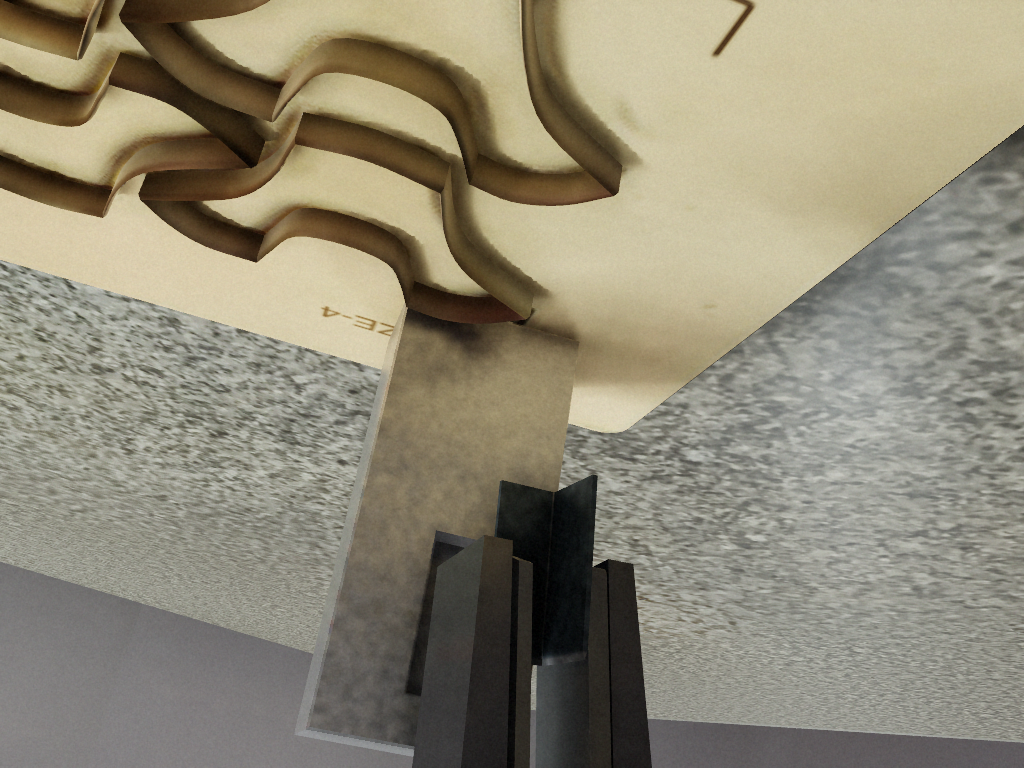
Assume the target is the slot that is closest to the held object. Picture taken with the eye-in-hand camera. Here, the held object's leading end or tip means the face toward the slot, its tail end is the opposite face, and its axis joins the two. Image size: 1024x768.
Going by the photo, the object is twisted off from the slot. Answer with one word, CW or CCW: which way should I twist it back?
CW

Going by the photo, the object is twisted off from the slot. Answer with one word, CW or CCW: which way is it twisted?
CCW

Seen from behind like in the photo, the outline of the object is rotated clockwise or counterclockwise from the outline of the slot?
counterclockwise

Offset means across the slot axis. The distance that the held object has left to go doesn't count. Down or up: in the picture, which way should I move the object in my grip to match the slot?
down

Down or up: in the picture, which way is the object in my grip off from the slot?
up

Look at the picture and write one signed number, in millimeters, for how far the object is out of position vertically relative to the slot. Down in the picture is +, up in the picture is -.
-1.2 mm

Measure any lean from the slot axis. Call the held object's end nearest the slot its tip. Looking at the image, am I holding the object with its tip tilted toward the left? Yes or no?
Yes

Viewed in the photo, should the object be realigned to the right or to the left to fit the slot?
Left
